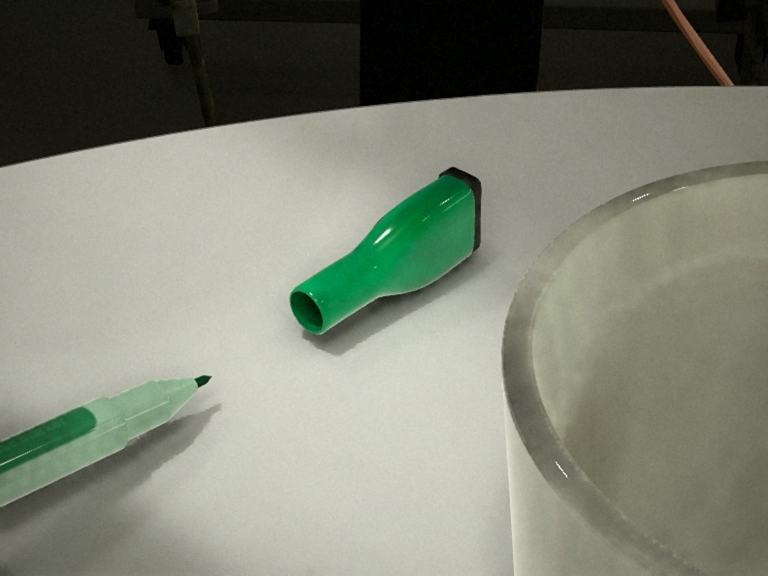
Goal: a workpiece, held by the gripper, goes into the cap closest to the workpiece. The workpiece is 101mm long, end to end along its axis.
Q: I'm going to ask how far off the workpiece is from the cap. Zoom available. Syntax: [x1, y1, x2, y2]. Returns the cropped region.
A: [20, 250, 330, 560]
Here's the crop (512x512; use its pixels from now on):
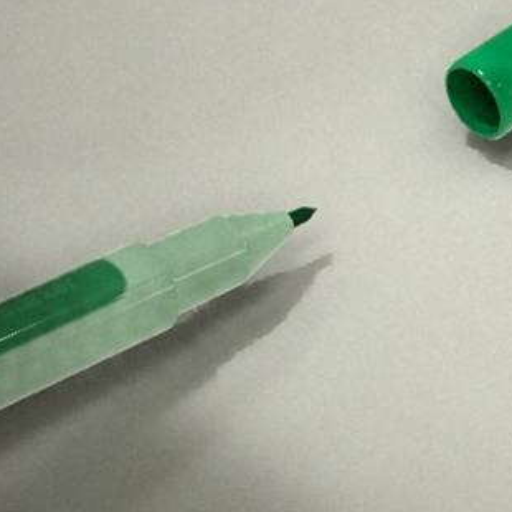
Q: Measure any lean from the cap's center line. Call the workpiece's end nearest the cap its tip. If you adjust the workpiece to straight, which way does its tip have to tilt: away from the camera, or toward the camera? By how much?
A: Toward the camera, 9 degrees
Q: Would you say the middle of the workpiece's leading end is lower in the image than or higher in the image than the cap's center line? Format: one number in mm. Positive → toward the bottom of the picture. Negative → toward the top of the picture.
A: 0.4
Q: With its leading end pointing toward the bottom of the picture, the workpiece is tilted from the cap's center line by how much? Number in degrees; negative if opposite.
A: 7
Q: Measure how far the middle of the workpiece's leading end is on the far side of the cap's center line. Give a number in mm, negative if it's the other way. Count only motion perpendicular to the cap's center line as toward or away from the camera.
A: 0.6
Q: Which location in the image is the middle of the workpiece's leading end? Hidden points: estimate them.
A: (318, 207)
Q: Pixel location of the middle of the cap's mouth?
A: (473, 101)
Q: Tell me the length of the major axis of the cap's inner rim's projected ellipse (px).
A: 75 px
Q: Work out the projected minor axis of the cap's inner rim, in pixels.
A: 39 px
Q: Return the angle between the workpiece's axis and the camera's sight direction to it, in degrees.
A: 54°
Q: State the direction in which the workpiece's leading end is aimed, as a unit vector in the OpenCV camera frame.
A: [0.67, -0.31, 0.67]
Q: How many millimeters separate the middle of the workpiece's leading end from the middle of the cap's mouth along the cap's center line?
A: 24.9 mm
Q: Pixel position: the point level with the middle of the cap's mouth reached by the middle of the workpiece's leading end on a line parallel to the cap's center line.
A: (473, 106)
